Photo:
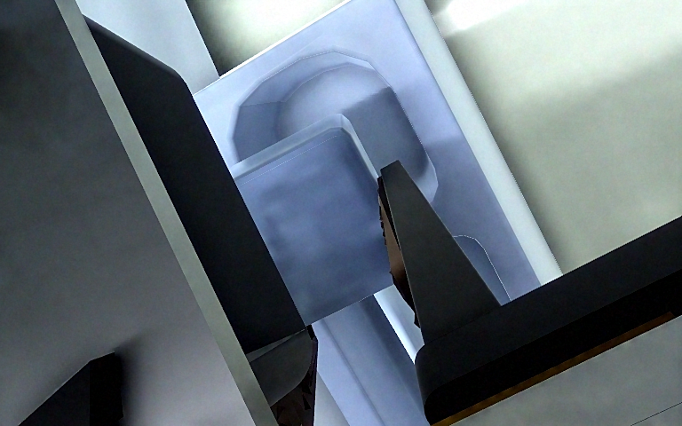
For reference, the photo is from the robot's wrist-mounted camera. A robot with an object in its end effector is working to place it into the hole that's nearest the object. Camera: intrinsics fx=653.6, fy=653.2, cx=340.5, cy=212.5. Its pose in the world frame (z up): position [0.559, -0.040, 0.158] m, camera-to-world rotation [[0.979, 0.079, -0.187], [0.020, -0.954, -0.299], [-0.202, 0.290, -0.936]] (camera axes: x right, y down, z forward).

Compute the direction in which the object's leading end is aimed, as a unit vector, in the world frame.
[-0.21, 0.00, -0.98]
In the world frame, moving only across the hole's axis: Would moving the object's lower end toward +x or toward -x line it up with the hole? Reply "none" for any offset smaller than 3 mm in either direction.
none
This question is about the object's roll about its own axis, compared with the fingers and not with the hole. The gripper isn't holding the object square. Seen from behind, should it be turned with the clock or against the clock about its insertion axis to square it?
It should be turned against the clock.
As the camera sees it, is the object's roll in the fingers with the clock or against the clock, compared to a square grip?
with the clock
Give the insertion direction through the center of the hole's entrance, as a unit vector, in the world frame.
[0.00, 0.00, -1.00]
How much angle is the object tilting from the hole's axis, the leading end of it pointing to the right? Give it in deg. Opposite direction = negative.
-12
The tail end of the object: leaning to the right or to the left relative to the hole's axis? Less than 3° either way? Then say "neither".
Right
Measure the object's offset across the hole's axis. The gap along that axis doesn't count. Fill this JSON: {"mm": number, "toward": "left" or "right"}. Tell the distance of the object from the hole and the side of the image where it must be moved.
{"mm": 1.1, "toward": "right"}
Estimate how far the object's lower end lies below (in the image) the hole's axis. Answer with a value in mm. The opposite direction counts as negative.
7.8
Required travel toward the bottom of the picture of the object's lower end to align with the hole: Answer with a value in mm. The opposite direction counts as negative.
-7.8
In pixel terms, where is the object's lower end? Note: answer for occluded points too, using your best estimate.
(319, 206)
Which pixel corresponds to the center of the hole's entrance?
(331, 163)
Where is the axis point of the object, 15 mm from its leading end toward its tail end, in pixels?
(317, 230)
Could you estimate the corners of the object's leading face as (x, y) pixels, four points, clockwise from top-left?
(222, 170), (342, 107), (412, 241), (297, 296)
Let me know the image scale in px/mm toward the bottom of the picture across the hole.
4.6
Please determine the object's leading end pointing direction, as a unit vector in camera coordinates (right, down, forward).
[-0.01, -0.30, 0.95]
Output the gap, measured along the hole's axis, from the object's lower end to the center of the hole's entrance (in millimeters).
6.3 mm
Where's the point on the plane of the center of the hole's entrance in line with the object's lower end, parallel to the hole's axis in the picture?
(326, 198)
